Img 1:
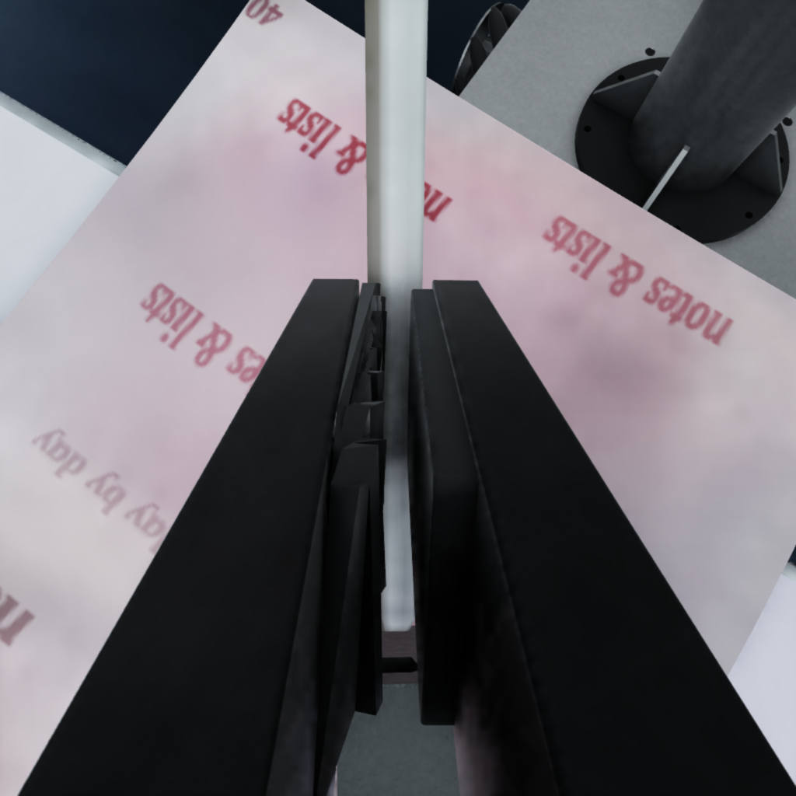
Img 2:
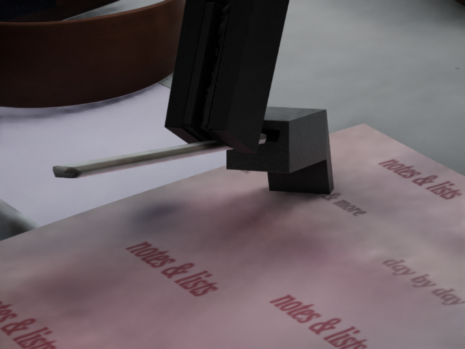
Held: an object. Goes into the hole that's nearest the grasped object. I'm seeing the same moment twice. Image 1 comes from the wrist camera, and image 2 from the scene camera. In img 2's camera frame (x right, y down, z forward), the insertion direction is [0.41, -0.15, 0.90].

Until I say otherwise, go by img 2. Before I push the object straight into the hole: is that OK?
Not yet. Tilt the object's rear end 3° toward the bottom of the picture, pivoting on its leading end. Shift the object 0.001 m nearer to the camera. Then guide it straight in.
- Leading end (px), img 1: (393, 626)
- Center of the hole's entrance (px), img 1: (389, 664)
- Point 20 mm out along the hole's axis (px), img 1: (388, 545)
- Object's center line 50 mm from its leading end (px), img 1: (394, 318)
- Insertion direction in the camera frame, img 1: [0.01, 1.00, 0.05]
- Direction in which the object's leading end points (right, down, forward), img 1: [-0.01, 0.99, 0.11]
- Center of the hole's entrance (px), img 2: (268, 135)
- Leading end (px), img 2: (259, 137)
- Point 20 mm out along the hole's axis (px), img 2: (246, 142)
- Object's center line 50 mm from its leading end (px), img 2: (200, 148)
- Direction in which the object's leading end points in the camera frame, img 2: [0.42, -0.09, 0.90]
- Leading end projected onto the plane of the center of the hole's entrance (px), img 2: (266, 135)
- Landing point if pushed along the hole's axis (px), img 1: (393, 664)
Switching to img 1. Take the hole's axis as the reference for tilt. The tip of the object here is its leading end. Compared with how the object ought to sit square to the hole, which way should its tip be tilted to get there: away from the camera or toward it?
Toward it
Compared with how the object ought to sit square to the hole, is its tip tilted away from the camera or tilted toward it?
Away from the camera
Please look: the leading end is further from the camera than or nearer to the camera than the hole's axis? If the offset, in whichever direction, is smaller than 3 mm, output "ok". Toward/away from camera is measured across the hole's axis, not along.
ok
